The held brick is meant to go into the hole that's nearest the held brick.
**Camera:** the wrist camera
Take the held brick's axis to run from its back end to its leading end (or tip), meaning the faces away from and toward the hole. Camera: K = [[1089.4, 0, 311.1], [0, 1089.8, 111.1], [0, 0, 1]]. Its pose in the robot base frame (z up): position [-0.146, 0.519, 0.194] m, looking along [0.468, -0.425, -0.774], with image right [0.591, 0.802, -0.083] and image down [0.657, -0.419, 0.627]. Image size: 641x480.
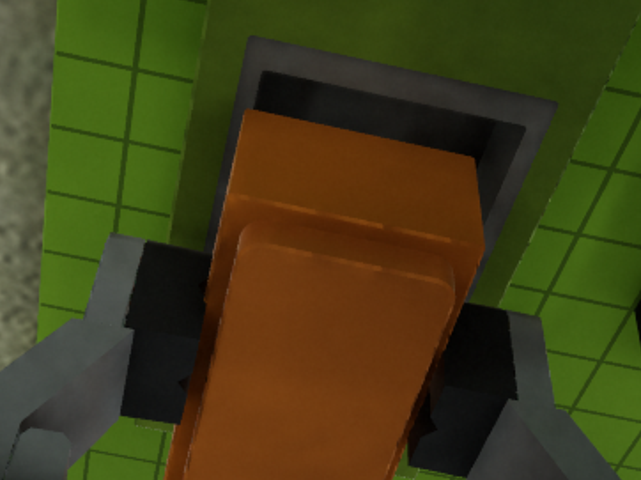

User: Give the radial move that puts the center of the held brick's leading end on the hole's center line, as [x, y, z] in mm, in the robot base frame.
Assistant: [0.8, 4.4, 0.0]
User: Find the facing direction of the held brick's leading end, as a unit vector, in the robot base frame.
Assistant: [0.07, -0.08, -0.99]
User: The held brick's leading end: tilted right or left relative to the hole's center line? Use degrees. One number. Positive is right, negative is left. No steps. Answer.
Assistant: -1
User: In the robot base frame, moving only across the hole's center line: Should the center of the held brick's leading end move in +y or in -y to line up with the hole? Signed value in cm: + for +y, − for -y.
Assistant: 0.4
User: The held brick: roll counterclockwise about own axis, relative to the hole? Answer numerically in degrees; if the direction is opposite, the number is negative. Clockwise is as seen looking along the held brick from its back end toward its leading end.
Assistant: 0
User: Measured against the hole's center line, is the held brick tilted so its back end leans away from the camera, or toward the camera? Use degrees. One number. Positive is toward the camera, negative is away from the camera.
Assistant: 6
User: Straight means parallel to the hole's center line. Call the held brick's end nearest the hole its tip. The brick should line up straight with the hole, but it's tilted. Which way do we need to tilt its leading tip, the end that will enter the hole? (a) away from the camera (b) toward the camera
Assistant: b
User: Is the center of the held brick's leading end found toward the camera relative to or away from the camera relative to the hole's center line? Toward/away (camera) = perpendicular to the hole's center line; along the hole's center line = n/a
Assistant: away
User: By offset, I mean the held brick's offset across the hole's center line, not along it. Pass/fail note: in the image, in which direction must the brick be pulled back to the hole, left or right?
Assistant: Right
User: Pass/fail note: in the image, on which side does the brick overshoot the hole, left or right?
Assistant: Left
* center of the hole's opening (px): x=339, y=268
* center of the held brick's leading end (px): x=310, y=303
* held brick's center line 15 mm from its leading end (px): x=304, y=378
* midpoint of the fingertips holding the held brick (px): x=316, y=297
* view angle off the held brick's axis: 43 degrees
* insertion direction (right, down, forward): [0.08, -0.63, 0.77]
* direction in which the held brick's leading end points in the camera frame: [0.06, -0.54, 0.84]
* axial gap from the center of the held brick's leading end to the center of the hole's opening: 0.6 cm
